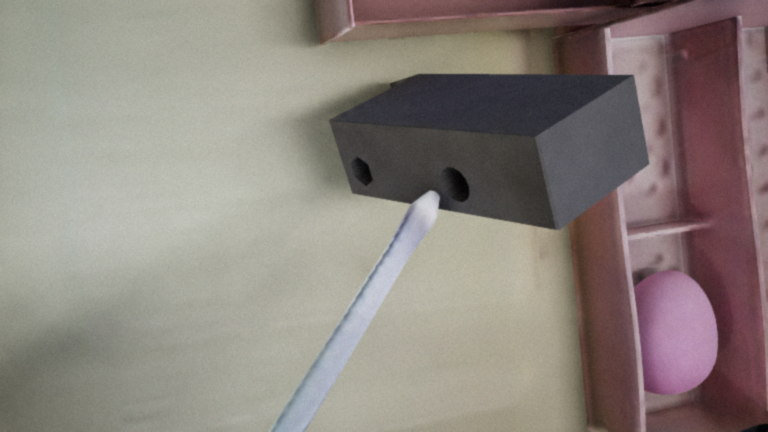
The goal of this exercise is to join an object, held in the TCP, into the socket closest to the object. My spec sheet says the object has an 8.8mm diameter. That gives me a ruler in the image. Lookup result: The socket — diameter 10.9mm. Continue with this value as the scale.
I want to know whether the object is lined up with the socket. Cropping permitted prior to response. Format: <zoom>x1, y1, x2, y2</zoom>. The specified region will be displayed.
<zoom>340, 110, 510, 280</zoom>
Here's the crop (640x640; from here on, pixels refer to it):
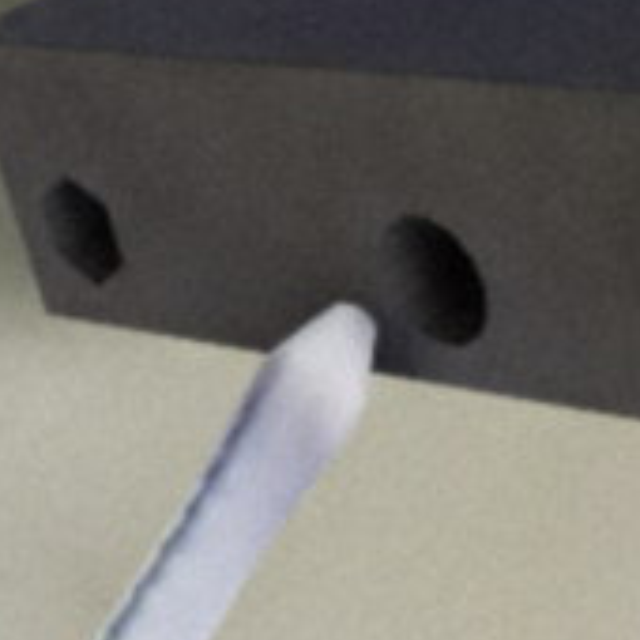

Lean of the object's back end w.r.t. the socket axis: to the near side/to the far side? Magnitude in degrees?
7° to the near side

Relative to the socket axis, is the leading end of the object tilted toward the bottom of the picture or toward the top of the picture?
up

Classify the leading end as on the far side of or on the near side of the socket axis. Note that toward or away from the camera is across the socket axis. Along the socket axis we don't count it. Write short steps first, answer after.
Leading end at (352,321), socket at (433,281)
Gap along the axis ≈ 0.7 mm
Pushed straight in, it lands at (358,317)
Its miss has a component of 83.0 px to the far side
Scale that way ≈ 7.75 px/mm
Offset = 83.0 / 7.75 = 10.7 mm
=> far side
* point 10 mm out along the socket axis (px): (340,339)
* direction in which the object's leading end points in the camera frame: [0.45, -0.67, 0.59]
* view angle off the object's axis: 51°
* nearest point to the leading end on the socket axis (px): (427,285)
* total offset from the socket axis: 10.7 mm
